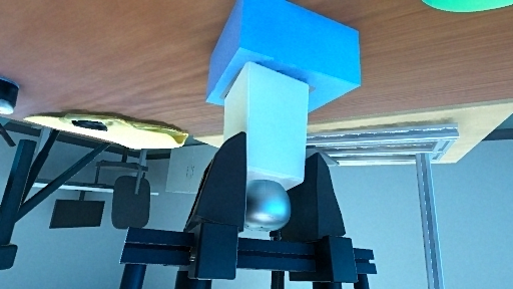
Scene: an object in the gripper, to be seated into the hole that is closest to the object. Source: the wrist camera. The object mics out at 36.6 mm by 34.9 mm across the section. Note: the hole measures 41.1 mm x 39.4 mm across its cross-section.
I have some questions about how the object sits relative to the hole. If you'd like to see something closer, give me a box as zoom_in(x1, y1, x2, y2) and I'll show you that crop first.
zoom_in(130, 0, 410, 280)
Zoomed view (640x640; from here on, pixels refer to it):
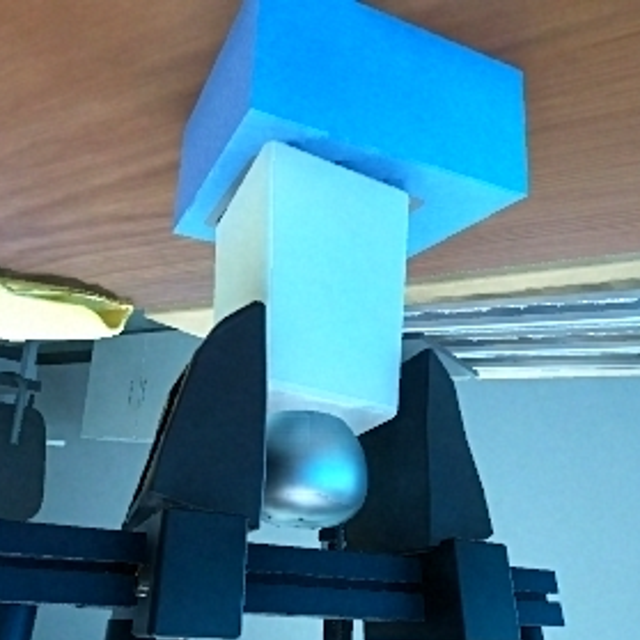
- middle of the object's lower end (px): [308, 210]
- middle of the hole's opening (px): [307, 214]
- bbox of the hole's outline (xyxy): [214, 161, 412, 252]
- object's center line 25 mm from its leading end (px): [304, 296]
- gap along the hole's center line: 5.7 mm
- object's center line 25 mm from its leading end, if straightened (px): [303, 307]
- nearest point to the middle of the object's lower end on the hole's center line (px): [306, 233]
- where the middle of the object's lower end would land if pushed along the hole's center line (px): [309, 188]
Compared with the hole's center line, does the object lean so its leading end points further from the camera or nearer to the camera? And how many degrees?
15 degrees further
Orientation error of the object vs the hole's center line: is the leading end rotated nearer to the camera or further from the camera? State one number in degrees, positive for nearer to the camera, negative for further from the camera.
-15
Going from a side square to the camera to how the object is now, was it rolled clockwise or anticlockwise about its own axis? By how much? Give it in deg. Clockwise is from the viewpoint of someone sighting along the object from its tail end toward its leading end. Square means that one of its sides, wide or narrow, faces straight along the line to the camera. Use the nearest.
26 degrees clockwise
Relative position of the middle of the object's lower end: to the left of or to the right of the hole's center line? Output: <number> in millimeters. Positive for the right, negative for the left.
+0.2
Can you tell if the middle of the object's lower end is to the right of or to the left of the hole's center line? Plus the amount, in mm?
0.2 mm right
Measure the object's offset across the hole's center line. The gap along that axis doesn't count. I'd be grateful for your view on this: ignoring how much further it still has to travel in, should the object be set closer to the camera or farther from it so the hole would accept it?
farther
